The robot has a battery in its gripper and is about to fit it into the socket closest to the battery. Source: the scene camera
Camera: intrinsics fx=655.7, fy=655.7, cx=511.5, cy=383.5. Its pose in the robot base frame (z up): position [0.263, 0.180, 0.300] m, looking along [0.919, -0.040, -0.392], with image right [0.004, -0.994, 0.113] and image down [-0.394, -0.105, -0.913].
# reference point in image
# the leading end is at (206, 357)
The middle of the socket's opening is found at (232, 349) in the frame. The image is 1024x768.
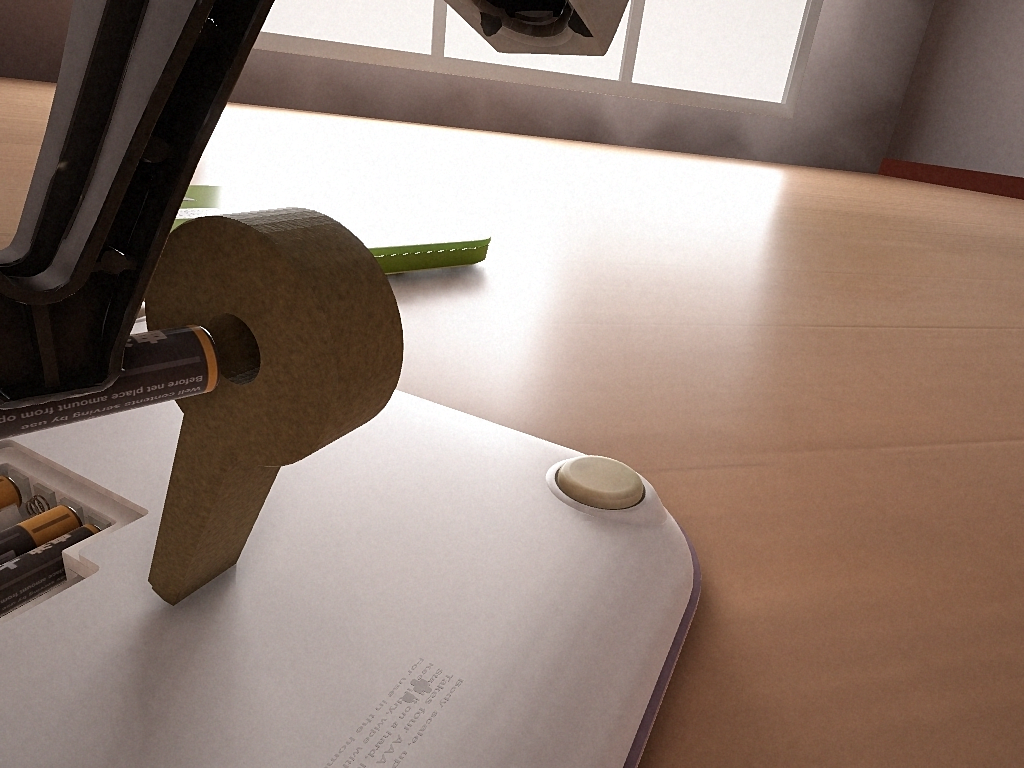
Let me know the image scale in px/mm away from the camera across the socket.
4.2
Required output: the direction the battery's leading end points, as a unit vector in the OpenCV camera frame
[0.65, -0.22, 0.73]
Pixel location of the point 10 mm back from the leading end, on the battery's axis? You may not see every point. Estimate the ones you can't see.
(135, 371)
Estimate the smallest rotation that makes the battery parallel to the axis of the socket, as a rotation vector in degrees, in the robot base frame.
[0, -1, 15]
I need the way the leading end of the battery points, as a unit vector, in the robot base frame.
[0.76, -0.65, -0.01]
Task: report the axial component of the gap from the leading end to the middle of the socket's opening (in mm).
5.0
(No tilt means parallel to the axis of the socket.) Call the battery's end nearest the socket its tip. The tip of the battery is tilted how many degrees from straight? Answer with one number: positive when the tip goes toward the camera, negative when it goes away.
+13°
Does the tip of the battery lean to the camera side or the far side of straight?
It leans to the camera side, by 13°.
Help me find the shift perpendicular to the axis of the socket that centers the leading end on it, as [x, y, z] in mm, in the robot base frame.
[0.1, 0.1, -0.2]
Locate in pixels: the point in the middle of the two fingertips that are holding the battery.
(30, 379)
